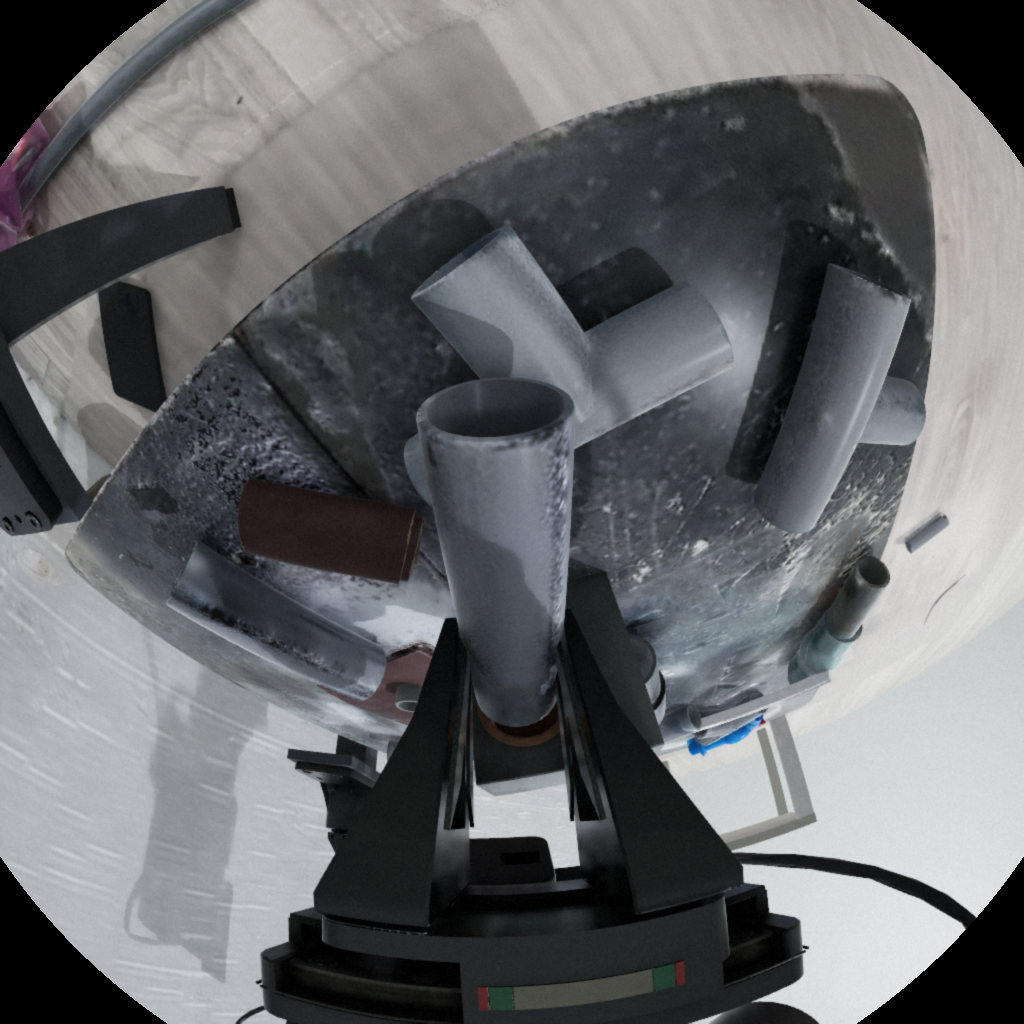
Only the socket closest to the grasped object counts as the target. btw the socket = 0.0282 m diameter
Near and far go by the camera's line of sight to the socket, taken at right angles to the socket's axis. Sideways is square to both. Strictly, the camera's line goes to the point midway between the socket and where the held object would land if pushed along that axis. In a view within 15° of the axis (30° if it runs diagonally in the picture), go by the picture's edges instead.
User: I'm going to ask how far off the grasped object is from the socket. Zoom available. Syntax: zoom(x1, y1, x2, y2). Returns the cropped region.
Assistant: zoom(350, 430, 700, 780)
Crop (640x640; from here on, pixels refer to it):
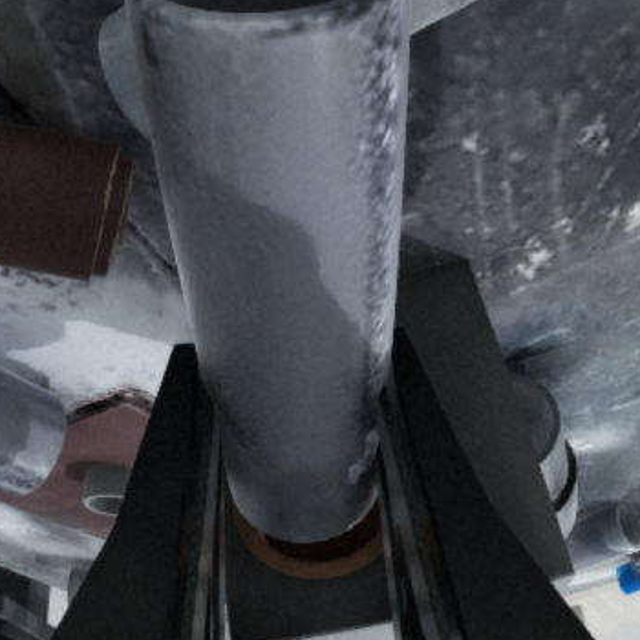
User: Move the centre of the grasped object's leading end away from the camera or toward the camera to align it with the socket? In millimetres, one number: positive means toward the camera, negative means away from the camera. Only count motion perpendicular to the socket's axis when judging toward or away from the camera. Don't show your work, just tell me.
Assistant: -1.7
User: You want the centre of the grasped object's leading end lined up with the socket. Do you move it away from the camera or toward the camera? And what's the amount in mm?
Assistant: Away, 1.7 mm
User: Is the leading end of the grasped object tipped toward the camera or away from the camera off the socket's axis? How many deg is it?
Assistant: Toward, 3 deg
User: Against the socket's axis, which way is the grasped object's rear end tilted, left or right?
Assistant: Right
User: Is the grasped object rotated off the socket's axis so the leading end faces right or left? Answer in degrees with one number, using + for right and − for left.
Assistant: -9
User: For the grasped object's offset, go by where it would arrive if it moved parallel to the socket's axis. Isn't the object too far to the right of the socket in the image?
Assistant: No
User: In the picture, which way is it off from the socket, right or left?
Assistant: left
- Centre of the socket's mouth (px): [319, 494]
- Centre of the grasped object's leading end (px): [304, 475]
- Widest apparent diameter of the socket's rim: 144 px
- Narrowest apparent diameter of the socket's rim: 129 px
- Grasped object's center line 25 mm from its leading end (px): [299, 400]
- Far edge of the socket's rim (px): [293, 437]
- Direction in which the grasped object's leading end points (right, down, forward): [0.04, 0.78, 0.62]
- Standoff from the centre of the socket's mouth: 15.4 mm
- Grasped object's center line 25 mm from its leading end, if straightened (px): [277, 416]
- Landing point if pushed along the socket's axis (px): [318, 504]
